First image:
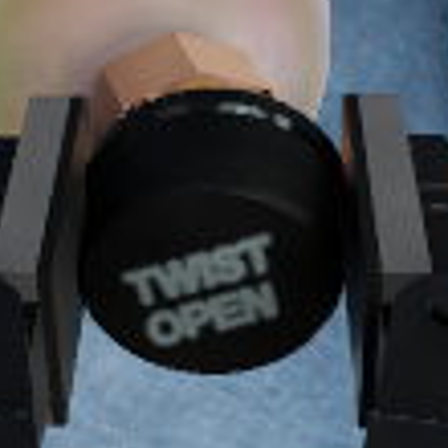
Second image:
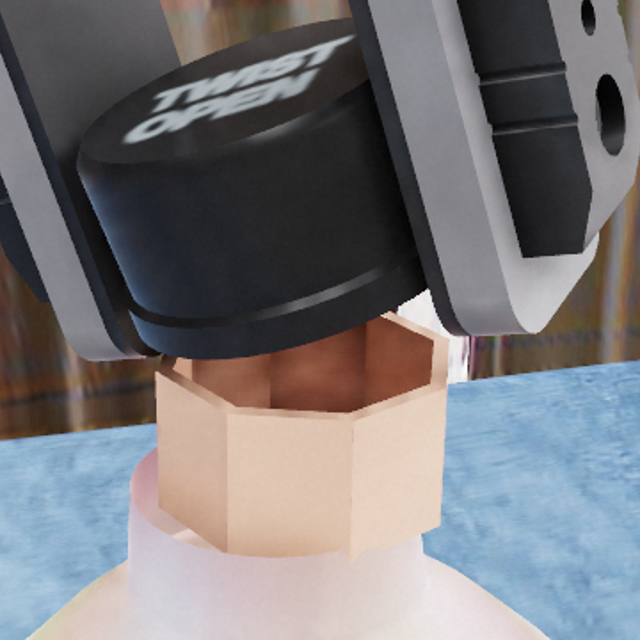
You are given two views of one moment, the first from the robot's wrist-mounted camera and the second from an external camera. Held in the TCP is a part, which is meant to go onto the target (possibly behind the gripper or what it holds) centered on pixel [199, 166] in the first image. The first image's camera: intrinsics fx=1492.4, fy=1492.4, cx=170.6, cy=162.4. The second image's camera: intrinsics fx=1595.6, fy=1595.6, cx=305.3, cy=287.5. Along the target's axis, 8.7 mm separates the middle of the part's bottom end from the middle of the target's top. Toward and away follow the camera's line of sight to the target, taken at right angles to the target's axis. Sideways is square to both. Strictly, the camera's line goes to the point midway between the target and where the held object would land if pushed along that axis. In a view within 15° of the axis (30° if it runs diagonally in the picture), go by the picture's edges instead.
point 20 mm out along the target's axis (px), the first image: (241, 243)
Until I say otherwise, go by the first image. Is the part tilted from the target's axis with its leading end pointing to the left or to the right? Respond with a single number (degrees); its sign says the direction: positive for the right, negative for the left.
19
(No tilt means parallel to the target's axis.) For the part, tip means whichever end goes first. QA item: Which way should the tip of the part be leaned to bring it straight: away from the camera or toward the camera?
The tip should be leaned 4° away from the camera.
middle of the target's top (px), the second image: (306, 354)
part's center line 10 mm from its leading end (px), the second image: (273, 160)
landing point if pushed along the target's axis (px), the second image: (308, 351)
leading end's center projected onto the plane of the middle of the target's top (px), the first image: (198, 162)
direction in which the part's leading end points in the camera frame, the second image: [0.32, 0.87, 0.39]
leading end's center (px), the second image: (310, 261)
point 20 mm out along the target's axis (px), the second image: (309, 140)
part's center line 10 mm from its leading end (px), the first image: (213, 247)
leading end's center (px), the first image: (215, 194)
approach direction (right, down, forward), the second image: [-0.01, 0.93, 0.38]
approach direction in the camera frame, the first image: [-0.23, -0.45, 0.86]
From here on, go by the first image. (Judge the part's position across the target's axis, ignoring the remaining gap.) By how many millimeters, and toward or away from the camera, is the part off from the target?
1 mm toward the camera.
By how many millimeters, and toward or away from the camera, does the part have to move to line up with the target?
1 mm away from the camera.
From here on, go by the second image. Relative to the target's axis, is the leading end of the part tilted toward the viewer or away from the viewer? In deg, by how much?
2° away
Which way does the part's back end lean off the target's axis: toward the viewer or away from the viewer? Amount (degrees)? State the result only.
2° toward
